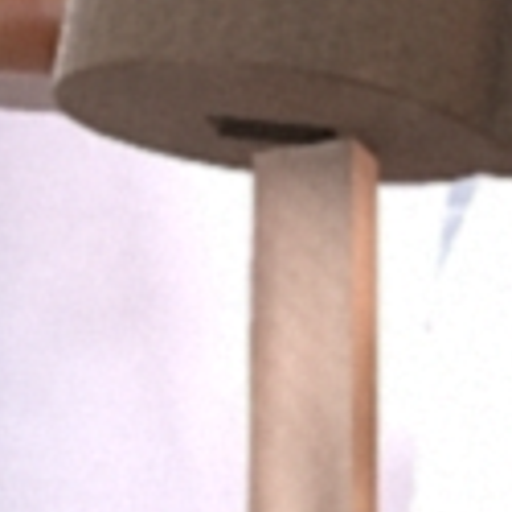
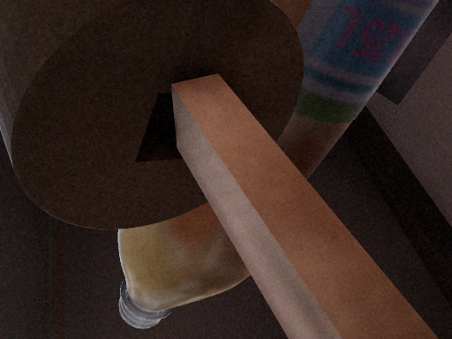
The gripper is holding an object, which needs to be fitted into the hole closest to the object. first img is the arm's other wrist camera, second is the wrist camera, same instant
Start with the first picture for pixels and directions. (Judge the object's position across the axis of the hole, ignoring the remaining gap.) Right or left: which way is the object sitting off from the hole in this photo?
right

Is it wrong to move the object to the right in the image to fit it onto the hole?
Yes

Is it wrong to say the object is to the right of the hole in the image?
No

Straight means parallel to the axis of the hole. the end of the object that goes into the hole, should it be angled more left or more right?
right

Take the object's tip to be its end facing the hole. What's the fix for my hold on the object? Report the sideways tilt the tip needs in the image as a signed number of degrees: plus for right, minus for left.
7°

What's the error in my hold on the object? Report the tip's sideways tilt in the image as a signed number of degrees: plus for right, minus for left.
-7°

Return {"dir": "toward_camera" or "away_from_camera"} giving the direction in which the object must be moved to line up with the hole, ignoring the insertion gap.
{"dir": "toward_camera"}

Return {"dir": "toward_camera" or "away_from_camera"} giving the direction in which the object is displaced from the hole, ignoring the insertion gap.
{"dir": "away_from_camera"}

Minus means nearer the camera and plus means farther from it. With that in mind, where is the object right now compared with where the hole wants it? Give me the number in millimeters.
+2 mm

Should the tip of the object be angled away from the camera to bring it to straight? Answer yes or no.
no

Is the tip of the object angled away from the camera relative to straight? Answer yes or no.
yes

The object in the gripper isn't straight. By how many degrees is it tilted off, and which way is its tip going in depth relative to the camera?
9°, tip away from the camera

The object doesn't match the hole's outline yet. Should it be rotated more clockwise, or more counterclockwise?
It should be rotated more clockwise.

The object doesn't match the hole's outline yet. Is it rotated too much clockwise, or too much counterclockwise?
It's rotated too much counterclockwise.

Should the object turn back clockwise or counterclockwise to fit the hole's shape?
clockwise
